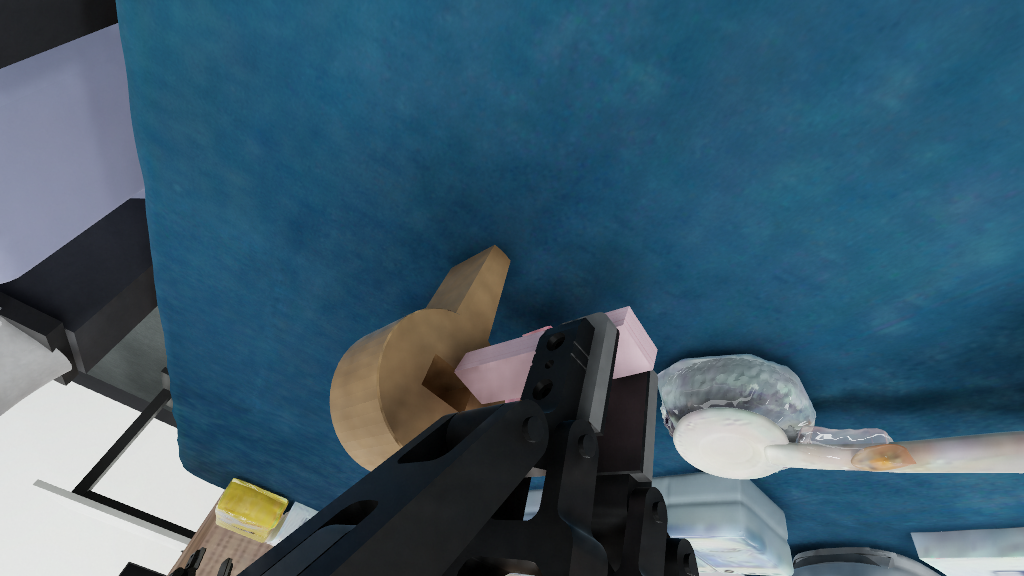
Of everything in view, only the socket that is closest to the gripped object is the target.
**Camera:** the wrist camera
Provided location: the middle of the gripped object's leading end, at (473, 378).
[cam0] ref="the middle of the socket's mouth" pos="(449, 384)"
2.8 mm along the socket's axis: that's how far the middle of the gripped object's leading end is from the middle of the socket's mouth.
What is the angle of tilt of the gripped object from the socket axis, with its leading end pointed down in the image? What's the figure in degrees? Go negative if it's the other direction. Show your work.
Leading end at (473, 378)
50 mm back along its center line: (573, 355)
If it were straight, that would be at (571, 350)
The difference has a component of 5.6 px down in the image
At about 2.98 px/mm, that's 5.6 / 2.98 = 1.9 mm
Its rear end leans asin(1.9 / 50) = 2° that way, so its leading end points up in the image
Final answer: -2
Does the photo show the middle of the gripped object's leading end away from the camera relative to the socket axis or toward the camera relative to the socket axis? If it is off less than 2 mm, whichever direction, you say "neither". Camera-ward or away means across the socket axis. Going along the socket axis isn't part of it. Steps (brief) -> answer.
Leading end at (473, 378), socket at (449, 384)
Gap along the axis ≈ 2.8 mm
Pushed straight in, it lands at (469, 379)
Its miss has a component of 20.7 px away from the camera
Scale that way ≈ 1.88 px/mm
Offset = 20.7 / 1.88 = 11.0 mm
Final answer: Away
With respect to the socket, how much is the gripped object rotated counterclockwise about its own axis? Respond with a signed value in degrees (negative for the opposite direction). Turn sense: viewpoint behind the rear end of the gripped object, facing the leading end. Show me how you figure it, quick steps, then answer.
Across its leading end, its midline runs from (460, 362) to (487, 394)
Matched to the socket, that would run from (458, 365) to (488, 390)
So it's rolled about 10° clockwise
Final answer: -10
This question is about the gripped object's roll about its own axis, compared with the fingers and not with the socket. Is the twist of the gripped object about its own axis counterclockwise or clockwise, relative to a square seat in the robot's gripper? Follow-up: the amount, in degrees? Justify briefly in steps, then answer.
Across its leading end, its midline runs from (460, 362) to (487, 394)
Square in the fingers, that would run from (458, 365) to (488, 391)
So it's rolled about 10° clockwise
Final answer: Clockwise, 10°
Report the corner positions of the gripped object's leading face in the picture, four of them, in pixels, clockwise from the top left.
(466, 352), (492, 384), (481, 404), (453, 371)
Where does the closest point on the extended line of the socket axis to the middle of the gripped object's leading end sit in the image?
(453, 383)
